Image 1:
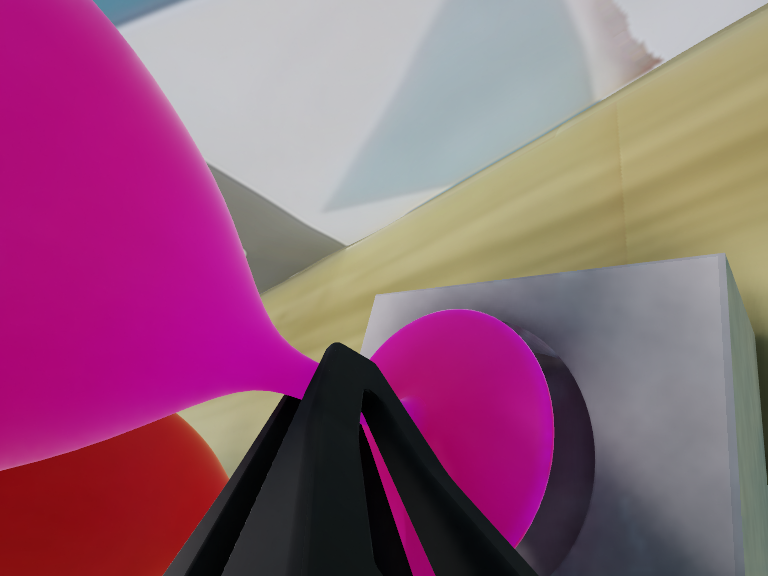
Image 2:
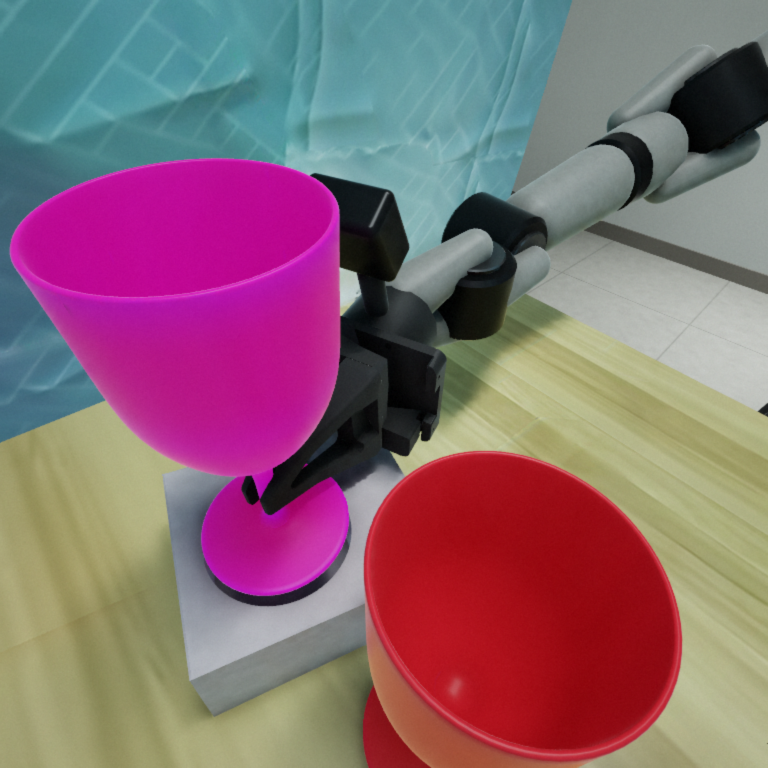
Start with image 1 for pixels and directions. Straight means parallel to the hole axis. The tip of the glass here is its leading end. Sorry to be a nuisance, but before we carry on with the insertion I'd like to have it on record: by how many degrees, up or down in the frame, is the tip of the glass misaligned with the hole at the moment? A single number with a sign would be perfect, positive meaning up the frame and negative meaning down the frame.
-3°
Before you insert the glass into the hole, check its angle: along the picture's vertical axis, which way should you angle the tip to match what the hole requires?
Up
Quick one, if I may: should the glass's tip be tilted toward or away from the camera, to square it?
Away
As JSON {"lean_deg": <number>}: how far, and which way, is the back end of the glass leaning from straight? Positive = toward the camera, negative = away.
{"lean_deg": -3}
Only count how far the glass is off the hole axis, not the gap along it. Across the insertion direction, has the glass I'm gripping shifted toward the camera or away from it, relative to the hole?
It has shifted away from the camera.
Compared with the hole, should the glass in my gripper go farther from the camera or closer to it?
It should go closer to the camera.
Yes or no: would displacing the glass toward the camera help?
Yes
